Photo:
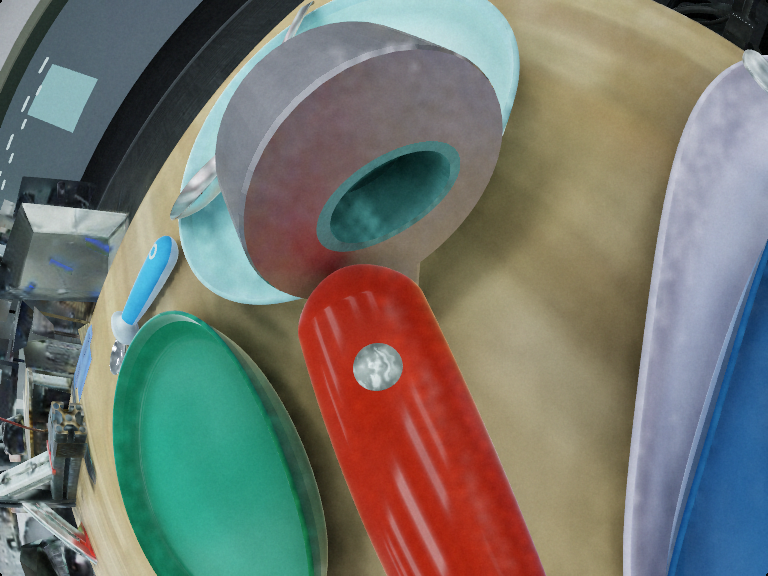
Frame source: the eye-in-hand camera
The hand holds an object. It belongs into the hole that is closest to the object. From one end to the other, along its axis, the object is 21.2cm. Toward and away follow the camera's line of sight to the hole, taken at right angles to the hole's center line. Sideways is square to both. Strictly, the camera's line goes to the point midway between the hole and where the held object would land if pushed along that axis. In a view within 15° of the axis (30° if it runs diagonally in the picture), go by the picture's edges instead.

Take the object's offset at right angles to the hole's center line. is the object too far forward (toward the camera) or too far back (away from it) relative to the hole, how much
too far back, 5.6 mm

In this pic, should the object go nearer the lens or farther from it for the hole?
Nearer

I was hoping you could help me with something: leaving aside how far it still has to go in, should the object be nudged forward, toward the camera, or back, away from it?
forward

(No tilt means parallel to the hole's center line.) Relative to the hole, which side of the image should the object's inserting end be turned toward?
Left

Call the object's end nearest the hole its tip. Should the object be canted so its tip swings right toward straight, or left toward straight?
Left

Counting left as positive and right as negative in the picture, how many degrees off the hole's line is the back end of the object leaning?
11°

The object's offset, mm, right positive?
-11.6 mm

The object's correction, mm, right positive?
11.6 mm

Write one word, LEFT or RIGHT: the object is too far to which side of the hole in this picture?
LEFT
